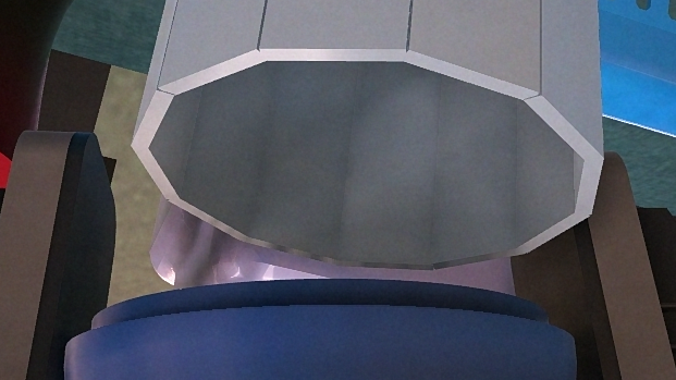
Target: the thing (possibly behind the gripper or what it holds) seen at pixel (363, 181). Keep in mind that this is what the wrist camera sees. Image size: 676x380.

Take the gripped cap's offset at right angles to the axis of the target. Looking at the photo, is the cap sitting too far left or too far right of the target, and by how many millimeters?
Too far left, 2.3 mm
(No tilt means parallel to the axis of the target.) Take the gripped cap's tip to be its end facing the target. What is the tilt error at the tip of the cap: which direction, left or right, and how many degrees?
Left, 7°
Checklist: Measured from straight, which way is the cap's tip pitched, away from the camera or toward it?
The tip is pitched 8° toward the camera.
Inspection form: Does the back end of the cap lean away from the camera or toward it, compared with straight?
The back end leans 8° away from the camera.
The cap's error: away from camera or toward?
Away from the camera.
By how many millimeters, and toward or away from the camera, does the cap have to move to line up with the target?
14.0 mm toward the camera.
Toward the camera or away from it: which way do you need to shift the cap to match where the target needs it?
Toward
